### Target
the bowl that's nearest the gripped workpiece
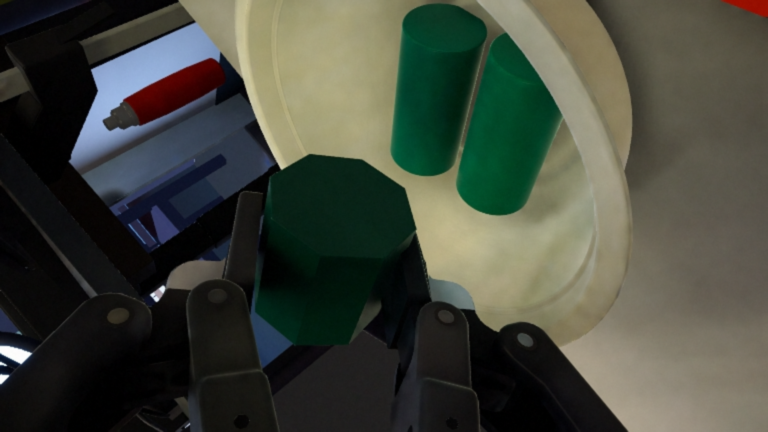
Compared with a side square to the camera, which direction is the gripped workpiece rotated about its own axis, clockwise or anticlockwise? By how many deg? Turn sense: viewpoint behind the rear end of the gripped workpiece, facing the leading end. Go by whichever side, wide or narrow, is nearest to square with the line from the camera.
Anticlockwise, 22 degrees

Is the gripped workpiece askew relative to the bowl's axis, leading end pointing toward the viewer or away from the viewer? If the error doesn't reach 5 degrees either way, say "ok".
Away

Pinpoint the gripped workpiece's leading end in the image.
(366, 220)

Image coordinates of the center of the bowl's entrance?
(387, 168)

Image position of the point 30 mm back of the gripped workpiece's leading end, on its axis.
(303, 271)

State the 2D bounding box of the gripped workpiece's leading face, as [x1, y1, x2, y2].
[331, 156, 409, 277]

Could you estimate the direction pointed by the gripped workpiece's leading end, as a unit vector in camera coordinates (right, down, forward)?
[0.55, -0.46, 0.70]

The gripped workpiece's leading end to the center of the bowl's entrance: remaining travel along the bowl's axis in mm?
16.8 mm

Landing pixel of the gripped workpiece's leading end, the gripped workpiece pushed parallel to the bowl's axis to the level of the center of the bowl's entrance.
(402, 192)

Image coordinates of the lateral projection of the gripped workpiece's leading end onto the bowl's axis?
(350, 195)
